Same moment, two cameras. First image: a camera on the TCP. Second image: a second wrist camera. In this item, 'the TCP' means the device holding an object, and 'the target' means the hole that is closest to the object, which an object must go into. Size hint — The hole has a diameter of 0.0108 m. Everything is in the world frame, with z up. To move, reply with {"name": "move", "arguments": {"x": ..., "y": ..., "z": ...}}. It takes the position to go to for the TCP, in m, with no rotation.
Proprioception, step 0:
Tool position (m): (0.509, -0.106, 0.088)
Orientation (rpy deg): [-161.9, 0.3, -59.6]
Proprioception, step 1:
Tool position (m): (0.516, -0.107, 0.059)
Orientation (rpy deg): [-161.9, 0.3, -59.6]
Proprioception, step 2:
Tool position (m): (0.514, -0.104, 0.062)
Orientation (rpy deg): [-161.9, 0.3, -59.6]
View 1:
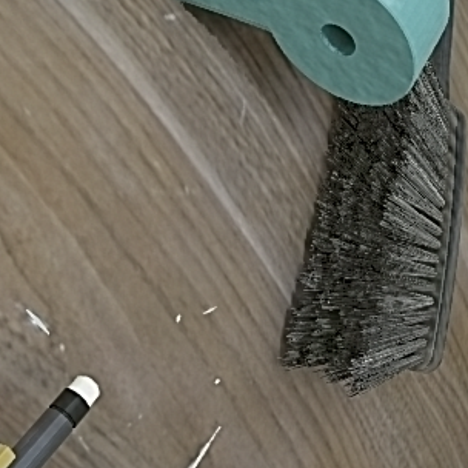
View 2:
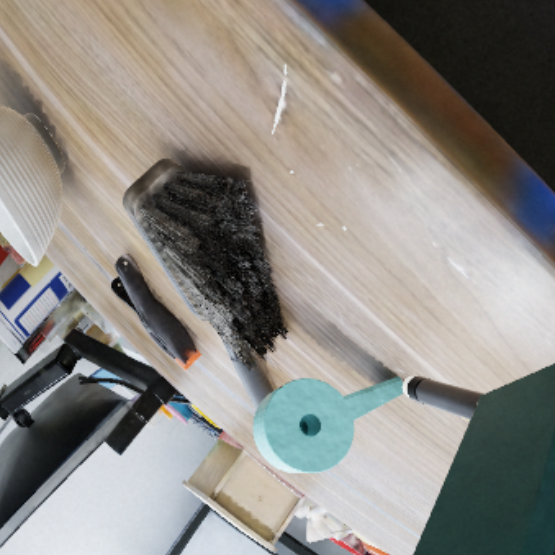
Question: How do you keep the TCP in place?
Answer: {"name": "move", "arguments": {"x": 0.514, "y": -0.104, "z": 0.062}}
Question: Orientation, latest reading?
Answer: [-161.9, 0.3, -59.6]
